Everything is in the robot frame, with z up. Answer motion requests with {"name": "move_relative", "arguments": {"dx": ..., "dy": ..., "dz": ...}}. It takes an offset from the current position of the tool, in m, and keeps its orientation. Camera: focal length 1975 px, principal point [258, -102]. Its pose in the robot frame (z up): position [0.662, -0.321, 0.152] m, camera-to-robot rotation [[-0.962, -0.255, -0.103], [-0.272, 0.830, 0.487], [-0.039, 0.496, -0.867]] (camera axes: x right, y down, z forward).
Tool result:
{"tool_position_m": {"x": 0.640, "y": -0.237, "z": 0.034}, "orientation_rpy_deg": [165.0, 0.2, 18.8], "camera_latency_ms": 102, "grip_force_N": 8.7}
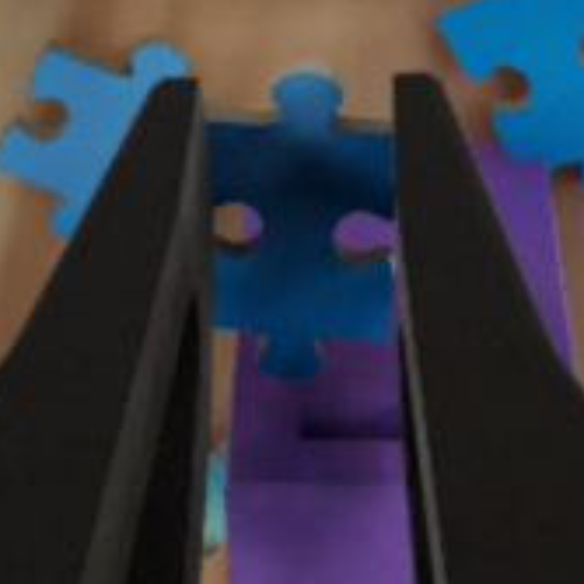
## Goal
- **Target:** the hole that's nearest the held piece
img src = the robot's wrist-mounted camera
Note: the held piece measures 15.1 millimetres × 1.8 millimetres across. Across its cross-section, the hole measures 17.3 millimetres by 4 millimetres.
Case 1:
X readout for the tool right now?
0.640 m

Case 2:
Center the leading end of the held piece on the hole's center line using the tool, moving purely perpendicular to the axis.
{"name": "move_relative", "arguments": {"dx": -0.009, "dy": -0.003, "dz": 0.003}}
